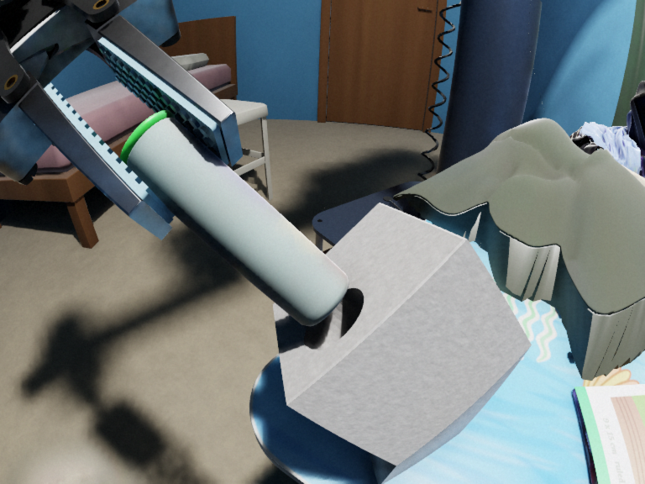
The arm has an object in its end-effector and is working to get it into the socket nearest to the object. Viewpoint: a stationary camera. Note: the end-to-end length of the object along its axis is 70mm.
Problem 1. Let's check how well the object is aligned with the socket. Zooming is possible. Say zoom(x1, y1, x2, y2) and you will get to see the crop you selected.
zoom(130, 80, 450, 400)
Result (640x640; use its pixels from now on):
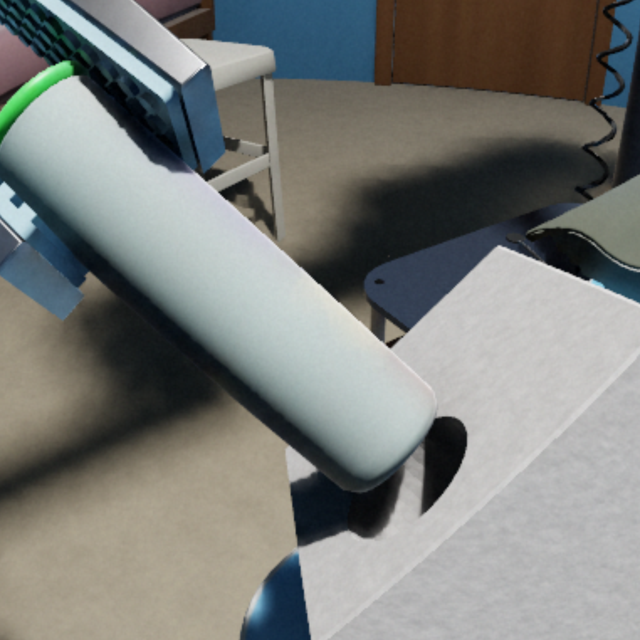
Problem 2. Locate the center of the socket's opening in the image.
[404, 477]
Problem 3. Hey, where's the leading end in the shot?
[394, 445]
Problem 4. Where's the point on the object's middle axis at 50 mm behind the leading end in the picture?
[128, 205]
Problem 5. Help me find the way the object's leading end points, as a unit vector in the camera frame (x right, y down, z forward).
[0.72, 0.67, 0.18]
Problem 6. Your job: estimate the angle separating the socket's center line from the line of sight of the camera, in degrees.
61 deg
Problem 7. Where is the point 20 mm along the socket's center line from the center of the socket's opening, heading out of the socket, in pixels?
[304, 387]
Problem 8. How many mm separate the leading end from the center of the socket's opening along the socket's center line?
3.7 mm
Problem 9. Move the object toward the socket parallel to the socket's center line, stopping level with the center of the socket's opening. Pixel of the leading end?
[411, 461]
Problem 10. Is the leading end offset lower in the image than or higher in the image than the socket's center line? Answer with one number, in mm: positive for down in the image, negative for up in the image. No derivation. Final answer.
-2.4
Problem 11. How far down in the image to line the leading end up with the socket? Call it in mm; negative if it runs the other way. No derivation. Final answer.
2.4
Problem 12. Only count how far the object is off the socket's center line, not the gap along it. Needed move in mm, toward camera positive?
1.9 mm
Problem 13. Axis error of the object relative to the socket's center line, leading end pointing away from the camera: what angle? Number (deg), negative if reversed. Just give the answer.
-8
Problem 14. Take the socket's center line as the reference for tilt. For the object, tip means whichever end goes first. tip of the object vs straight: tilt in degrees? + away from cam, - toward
-8°
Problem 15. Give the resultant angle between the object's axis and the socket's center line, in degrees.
8 deg
